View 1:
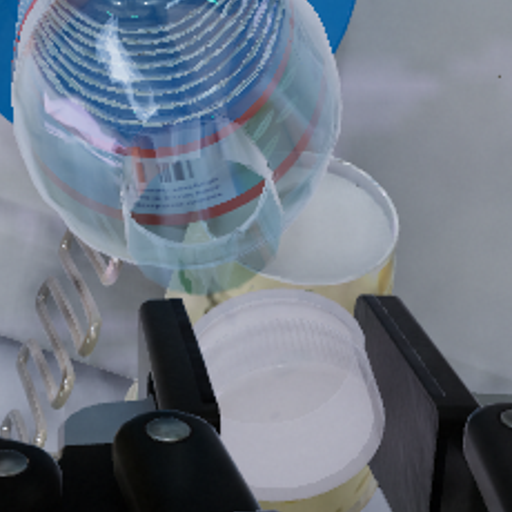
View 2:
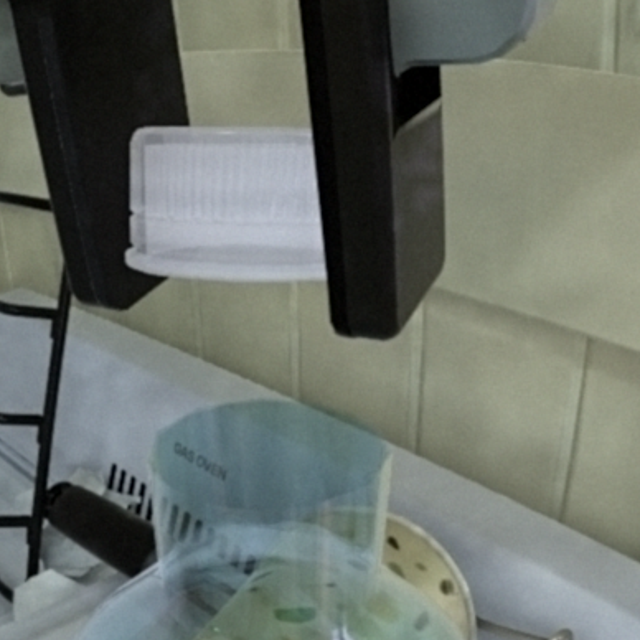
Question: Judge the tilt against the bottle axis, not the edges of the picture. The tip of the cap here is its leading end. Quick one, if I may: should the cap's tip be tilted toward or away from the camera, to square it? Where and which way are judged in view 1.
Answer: Away

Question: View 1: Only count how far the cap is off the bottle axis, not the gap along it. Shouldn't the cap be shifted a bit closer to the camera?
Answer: Yes

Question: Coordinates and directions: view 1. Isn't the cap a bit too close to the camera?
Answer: No

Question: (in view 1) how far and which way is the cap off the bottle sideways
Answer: 4.0 mm right
